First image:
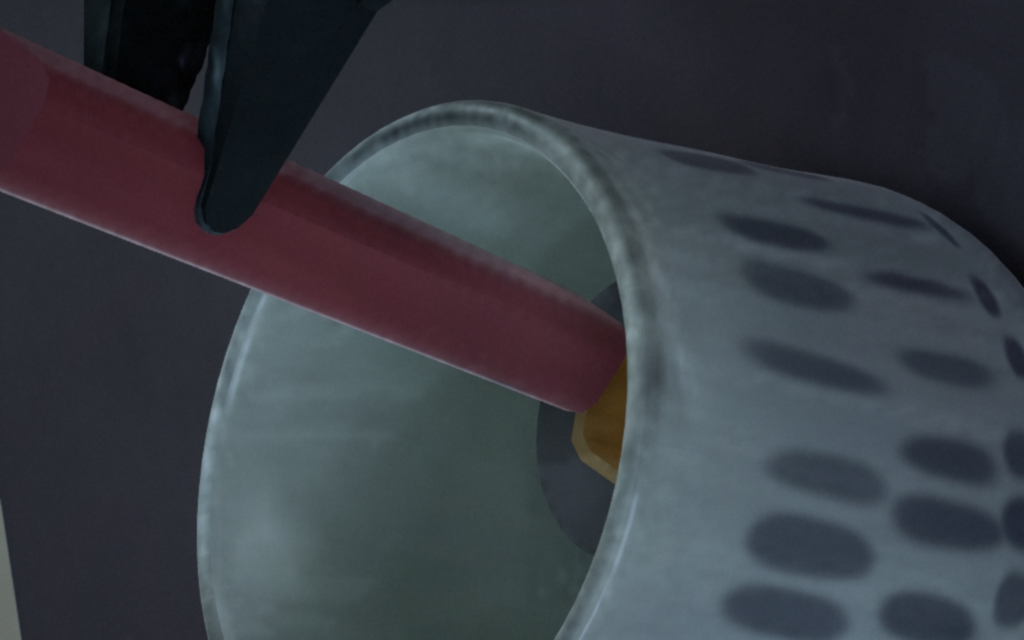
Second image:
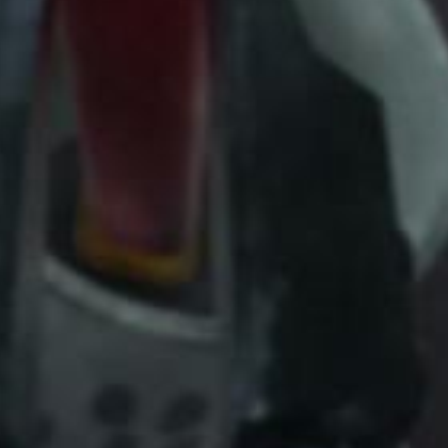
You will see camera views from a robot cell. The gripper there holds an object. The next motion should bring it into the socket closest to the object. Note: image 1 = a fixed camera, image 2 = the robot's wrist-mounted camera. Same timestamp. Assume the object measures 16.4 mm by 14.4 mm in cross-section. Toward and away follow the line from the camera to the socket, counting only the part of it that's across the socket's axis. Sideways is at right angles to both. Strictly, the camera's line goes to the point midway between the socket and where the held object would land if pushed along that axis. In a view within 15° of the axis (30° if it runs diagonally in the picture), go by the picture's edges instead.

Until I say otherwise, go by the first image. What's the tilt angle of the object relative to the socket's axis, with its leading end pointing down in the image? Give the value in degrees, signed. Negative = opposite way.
4
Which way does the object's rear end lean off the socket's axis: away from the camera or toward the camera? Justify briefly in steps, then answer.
If it were straight, the object would be seen about 50° from end-on
It's seen about 33° from end-on
Its rear end leans 50 - 33 = 17° toward the camera, so its leading end points away from the camera
So: Toward
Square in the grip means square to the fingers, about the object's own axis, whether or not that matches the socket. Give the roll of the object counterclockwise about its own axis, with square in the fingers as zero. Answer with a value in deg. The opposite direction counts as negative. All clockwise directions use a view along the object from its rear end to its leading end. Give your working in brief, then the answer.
Across its leading end, its midline runs from [543, 394] to [597, 307]
Square in the fingers, that would run from [551, 398] to [590, 303]
So it's rolled about 12° clockwise
So: -12
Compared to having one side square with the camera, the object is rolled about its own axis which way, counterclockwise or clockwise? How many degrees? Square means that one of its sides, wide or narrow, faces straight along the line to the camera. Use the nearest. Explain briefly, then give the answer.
Across its leading end, its midline runs from [543, 394] to [597, 307]
Square to the camera, that would run from [550, 398] to [590, 303]
So it's rolled about 11° clockwise
So: Clockwise, 11°
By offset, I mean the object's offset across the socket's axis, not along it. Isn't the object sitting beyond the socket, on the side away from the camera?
No
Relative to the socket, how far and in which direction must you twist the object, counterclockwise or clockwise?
Twist it 5° counterclockwise.
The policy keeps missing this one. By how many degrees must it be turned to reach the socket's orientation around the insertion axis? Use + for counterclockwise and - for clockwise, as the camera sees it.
5°
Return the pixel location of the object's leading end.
[570, 350]
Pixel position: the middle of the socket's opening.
[634, 412]
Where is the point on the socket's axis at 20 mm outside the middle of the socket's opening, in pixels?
[531, 385]
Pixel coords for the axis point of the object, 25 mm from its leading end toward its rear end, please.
[475, 310]
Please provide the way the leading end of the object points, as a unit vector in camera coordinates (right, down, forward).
[0.52, 0.22, 0.82]
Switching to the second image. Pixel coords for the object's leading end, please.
[146, 213]
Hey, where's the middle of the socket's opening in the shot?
[139, 225]
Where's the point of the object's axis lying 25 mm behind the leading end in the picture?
[142, 156]
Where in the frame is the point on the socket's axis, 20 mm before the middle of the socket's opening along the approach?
[169, 177]
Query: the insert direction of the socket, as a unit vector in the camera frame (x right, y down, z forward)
[-0.32, 0.59, 0.75]
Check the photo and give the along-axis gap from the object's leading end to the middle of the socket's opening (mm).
18.4 mm
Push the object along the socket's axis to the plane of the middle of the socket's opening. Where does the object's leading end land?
[119, 255]
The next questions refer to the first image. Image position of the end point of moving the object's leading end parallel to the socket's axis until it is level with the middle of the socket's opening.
[664, 376]
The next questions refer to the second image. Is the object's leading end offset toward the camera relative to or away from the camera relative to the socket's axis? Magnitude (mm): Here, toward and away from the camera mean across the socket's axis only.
Toward, 7.5 mm
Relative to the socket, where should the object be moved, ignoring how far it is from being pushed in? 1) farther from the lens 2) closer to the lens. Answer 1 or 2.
1
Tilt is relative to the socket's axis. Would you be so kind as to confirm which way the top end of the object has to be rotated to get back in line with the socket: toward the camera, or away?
Away
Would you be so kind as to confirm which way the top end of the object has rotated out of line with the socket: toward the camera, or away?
Toward
